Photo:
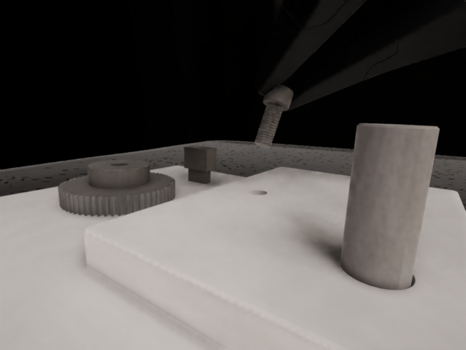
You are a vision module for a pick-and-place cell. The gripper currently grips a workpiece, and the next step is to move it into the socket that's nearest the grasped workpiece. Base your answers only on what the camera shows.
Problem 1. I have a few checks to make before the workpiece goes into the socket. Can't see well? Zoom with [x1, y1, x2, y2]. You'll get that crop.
[170, 60, 330, 220]
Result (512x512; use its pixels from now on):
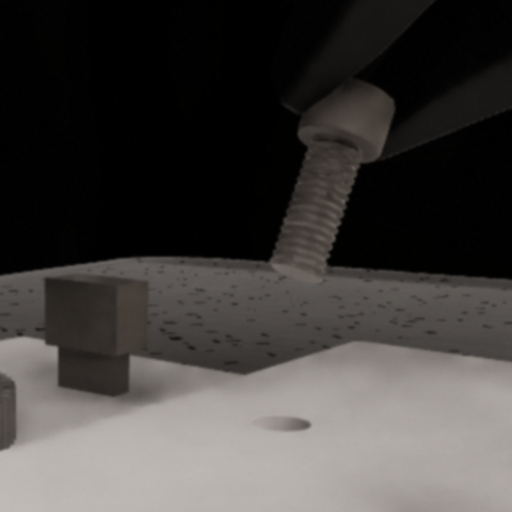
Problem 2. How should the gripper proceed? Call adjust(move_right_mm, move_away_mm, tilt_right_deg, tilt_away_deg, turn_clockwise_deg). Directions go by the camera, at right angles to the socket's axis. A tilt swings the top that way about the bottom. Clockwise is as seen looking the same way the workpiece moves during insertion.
adjust(-0.9, 1.3, -15, -18, 0)
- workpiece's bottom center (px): (294, 273)
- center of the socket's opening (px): (281, 422)
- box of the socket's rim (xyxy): [252, 414, 310, 430]
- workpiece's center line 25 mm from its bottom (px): (347, 115)
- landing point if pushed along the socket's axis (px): (286, 424)
